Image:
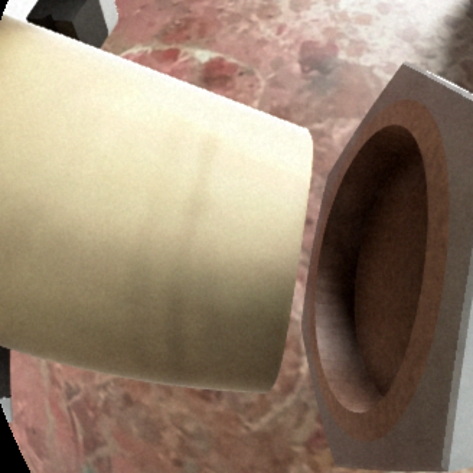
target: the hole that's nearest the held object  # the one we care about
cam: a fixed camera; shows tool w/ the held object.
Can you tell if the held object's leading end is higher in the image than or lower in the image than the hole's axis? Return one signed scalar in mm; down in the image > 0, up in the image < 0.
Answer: 2.1

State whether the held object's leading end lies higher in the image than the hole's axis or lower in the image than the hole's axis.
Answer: Lower

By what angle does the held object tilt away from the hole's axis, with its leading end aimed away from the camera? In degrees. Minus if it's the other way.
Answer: 0

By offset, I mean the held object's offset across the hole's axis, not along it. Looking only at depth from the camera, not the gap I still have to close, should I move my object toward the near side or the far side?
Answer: Toward the near side.

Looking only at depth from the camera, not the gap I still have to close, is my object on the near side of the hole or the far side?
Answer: It's on the far side.

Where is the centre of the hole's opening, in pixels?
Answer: (353, 263)

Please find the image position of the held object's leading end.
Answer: (275, 259)

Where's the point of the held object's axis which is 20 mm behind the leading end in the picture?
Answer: (189, 238)

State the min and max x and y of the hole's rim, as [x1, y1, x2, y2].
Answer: [315, 125, 427, 412]

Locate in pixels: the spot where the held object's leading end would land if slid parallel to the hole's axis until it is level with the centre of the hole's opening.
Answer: (336, 270)

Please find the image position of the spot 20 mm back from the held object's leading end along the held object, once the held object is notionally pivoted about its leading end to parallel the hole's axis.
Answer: (188, 239)

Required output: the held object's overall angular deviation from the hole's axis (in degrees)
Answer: 1
